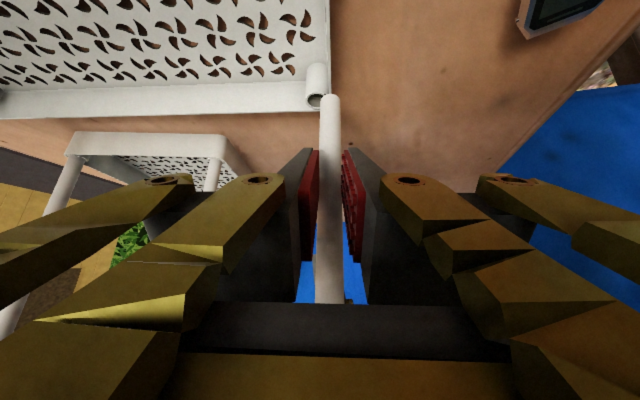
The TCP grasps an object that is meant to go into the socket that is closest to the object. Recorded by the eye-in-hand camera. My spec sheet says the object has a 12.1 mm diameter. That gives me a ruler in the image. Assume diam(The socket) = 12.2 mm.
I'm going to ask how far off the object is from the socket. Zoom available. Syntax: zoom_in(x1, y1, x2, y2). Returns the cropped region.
zoom_in(280, 50, 400, 170)
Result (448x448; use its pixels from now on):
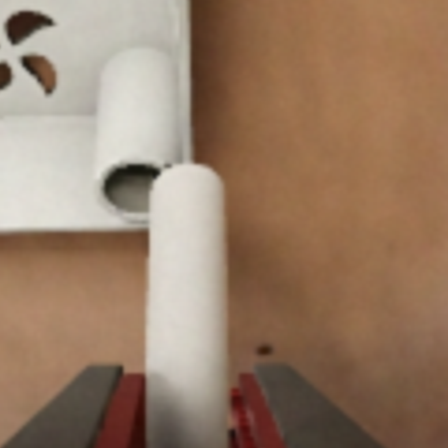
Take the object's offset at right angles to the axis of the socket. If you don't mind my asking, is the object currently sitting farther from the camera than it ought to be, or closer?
closer
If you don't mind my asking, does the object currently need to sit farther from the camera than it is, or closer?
farther
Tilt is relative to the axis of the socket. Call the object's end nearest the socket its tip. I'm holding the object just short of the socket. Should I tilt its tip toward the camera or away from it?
Toward the camera.
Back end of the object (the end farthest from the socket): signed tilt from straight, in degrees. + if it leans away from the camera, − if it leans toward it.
-5.5°
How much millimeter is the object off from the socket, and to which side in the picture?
8 mm to the right
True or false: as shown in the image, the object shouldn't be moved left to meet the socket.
False
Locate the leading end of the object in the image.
(187, 193)
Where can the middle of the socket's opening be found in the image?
(138, 191)
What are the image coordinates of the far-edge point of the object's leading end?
(185, 221)
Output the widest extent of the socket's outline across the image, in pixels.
69
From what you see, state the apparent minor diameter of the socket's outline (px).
50
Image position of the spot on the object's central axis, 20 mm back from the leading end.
(187, 289)
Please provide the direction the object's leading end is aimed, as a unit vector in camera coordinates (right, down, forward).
[0.02, -0.92, 0.39]
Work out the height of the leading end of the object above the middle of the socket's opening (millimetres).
8
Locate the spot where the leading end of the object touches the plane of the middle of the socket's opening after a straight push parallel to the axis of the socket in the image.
(188, 151)
